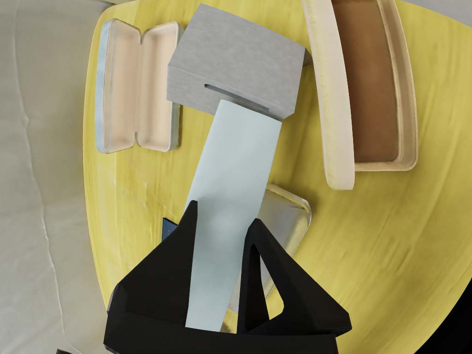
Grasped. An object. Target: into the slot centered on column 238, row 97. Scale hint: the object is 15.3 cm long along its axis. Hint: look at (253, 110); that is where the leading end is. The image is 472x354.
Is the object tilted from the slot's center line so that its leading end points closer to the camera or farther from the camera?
Closer
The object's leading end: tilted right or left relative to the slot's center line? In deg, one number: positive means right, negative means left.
1
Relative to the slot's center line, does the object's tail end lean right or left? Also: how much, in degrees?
Left, 1 degree
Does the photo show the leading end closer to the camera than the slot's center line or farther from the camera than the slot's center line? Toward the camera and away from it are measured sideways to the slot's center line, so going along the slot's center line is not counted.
Farther
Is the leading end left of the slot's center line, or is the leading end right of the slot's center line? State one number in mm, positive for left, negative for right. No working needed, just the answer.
-11.0
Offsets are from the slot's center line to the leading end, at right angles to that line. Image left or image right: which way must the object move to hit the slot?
Image left
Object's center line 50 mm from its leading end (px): (230, 189)
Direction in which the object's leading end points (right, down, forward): [0.27, -0.96, 0.08]
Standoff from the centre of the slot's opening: 5.2 mm
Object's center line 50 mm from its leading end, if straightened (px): (232, 190)
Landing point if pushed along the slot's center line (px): (255, 103)
